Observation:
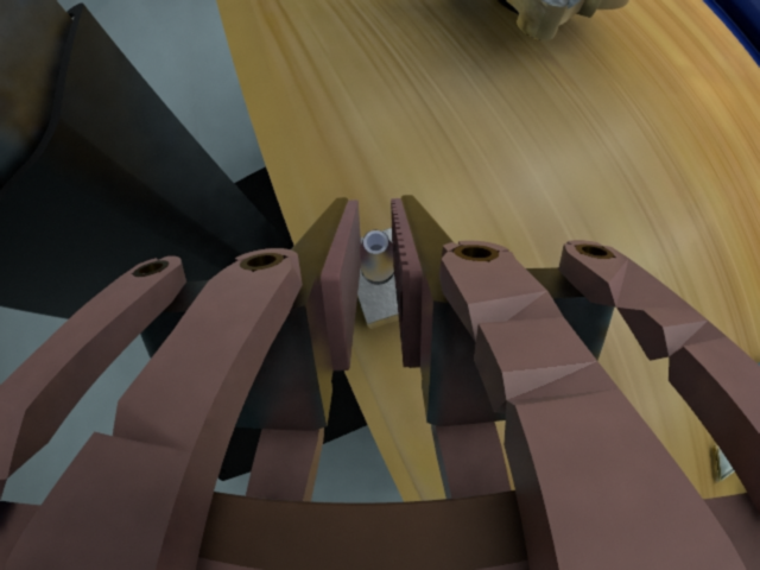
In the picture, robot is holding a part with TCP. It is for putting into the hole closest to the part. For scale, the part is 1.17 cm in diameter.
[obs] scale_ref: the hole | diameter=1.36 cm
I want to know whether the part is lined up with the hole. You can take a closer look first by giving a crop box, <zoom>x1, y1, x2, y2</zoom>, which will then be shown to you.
<zoom>310, 200, 430, 320</zoom>
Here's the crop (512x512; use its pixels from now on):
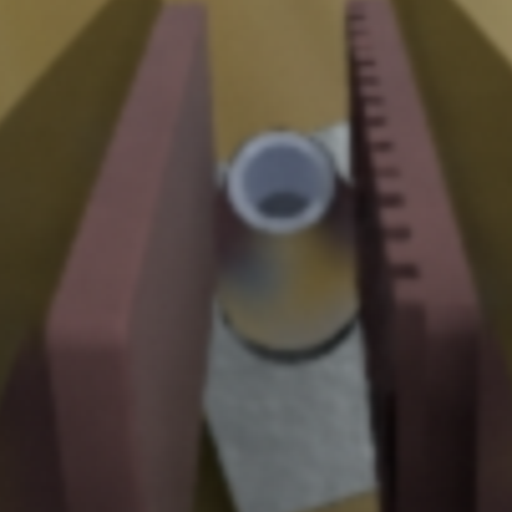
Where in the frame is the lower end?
(290, 278)
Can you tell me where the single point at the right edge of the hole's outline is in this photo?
(364, 291)
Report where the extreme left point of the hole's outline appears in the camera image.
(217, 293)
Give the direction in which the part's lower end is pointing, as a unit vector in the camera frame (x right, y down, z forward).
[0.02, 0.19, 0.98]
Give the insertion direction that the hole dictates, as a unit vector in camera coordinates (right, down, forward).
[0.03, 0.19, 0.98]
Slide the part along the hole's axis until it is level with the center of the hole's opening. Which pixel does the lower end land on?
(298, 332)
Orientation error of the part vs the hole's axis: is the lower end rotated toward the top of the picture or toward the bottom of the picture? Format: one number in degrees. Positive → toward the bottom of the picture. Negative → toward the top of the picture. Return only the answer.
0.2
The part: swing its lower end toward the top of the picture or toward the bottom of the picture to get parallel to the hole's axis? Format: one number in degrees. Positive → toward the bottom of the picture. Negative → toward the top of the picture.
-0.2
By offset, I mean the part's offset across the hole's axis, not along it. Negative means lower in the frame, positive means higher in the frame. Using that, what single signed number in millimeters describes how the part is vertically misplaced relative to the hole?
-4 mm
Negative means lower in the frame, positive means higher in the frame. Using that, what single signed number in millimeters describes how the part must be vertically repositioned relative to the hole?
+4 mm
